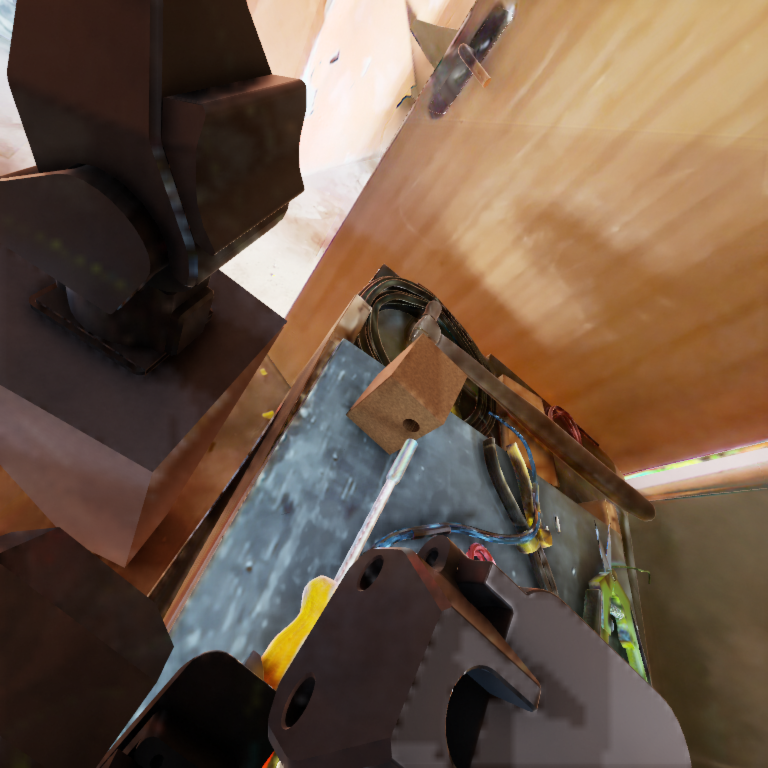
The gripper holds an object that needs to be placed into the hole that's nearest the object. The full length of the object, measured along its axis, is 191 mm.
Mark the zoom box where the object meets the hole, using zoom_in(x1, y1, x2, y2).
zoom_in(380, 420, 480, 520)
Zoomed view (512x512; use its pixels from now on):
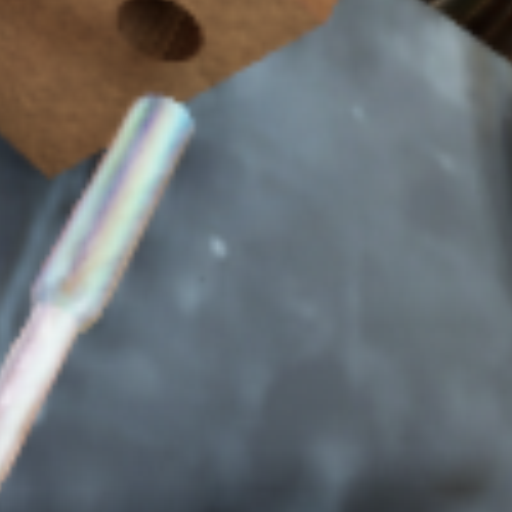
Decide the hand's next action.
Shift the object 6.2 mm left and 6.4 mm closer to the camera. Then slide it straight in.
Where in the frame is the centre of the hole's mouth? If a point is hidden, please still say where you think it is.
(159, 28)
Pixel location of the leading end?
(164, 116)
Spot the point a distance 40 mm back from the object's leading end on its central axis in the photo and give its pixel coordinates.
(30, 355)
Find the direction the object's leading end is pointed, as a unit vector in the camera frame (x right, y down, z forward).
[0.44, -0.58, 0.68]
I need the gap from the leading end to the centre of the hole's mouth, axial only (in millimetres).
7.1 mm
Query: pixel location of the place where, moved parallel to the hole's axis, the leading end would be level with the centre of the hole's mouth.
(184, 79)
